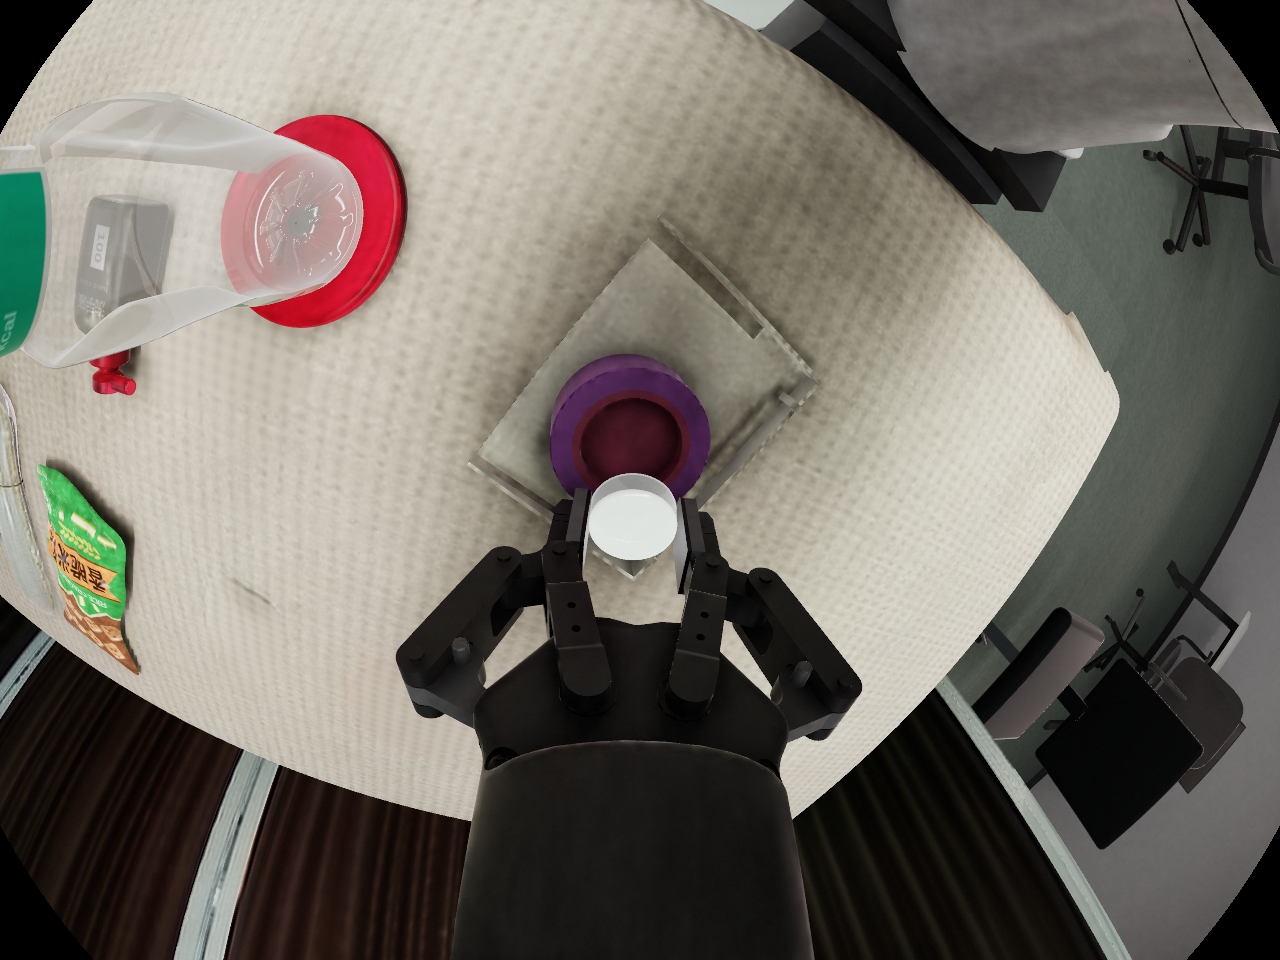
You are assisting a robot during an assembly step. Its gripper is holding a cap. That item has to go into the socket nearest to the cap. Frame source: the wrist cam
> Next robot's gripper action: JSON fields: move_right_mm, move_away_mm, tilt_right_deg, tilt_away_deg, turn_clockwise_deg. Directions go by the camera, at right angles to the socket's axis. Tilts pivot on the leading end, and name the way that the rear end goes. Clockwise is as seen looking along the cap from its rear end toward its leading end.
{"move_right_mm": 6.8, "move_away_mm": -26.2, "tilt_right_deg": 10, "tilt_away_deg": -4, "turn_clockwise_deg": 0}
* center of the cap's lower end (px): (633, 509)
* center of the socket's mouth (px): (631, 447)
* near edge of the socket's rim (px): (618, 400)
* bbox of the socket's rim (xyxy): [579, 398, 682, 493]
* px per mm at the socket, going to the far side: 2.2
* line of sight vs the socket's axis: 24°
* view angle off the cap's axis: 36°
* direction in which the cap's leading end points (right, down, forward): [0.00, -0.55, 0.84]
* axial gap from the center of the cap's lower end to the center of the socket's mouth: 5 mm
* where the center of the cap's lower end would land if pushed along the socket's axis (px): (631, 504)
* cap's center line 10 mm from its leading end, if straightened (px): (636, 521)
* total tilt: 11°
